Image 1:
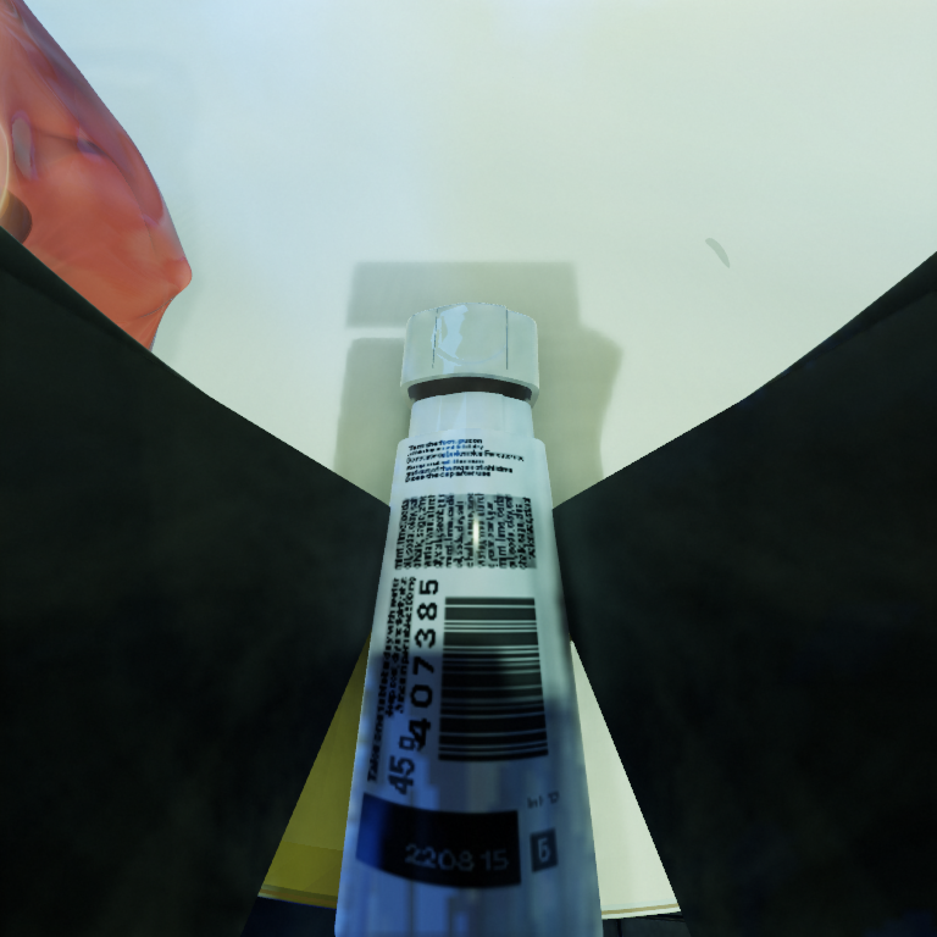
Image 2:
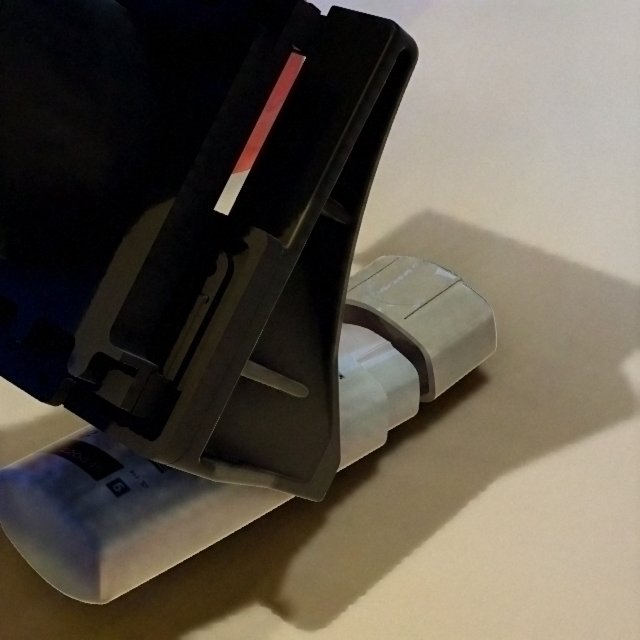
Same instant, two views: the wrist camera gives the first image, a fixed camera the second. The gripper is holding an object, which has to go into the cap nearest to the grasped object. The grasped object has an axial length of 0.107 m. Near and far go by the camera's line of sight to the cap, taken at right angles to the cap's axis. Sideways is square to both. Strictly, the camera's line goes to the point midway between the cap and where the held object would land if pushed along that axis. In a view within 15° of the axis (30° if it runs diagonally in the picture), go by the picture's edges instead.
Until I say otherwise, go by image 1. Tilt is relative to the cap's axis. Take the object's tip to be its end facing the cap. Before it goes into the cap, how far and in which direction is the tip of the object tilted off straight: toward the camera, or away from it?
10.5° away from the camera

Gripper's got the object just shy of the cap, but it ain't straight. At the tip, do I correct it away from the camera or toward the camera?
Toward

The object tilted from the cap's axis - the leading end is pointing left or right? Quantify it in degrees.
0.9 deg left

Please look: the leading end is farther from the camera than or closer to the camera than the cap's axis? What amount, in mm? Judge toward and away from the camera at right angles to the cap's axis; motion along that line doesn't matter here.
3.5 mm farther
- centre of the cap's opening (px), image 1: [469, 399]
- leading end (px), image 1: [471, 417]
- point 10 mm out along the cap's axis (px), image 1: [469, 426]
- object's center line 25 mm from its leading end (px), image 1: [471, 483]
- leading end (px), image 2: [365, 367]
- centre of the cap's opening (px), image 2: [374, 348]
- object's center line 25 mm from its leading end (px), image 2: [301, 402]
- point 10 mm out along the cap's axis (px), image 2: [349, 366]
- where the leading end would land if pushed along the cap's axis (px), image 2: [377, 359]
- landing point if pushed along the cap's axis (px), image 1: [471, 404]

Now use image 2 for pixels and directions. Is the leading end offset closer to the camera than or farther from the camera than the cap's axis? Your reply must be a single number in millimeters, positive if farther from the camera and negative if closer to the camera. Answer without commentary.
+2.1

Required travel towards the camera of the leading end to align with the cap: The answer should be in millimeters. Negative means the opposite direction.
+2.1

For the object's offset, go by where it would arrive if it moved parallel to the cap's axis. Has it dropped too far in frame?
Yes

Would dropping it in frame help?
No
